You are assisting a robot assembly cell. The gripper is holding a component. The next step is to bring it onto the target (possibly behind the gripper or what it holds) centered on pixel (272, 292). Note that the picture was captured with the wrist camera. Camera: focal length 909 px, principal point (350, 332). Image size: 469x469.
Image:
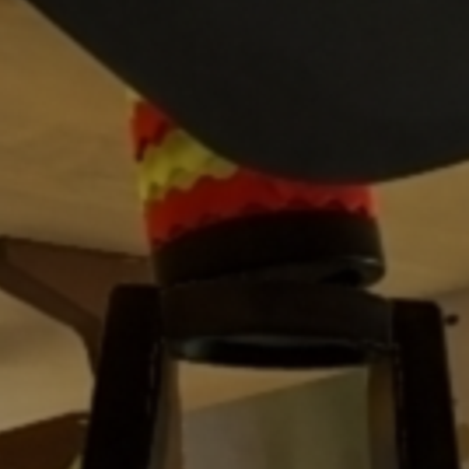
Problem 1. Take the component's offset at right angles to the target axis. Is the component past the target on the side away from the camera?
No
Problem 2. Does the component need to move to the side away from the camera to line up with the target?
Yes
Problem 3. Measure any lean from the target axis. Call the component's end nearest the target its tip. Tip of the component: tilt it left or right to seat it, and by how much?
Left by 11°
